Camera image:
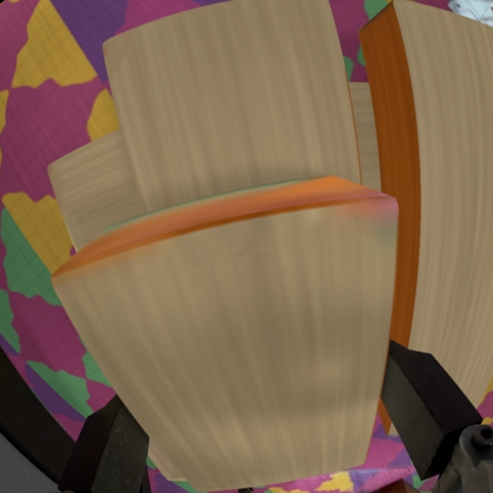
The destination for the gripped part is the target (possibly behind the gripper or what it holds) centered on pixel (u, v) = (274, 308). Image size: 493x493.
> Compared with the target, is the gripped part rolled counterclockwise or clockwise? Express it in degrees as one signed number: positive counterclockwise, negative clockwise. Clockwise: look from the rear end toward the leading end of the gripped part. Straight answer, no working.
-0.3

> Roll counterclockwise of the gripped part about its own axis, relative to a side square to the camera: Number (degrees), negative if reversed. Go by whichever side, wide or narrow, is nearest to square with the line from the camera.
+6.3

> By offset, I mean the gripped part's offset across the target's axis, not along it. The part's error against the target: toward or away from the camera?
Away

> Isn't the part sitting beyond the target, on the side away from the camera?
Yes
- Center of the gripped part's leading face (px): (250, 333)
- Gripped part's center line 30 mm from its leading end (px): (256, 389)
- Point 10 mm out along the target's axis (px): (276, 322)
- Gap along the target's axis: 6.2 mm
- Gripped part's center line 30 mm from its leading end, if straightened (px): (251, 388)
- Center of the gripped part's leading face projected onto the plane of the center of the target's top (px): (250, 324)
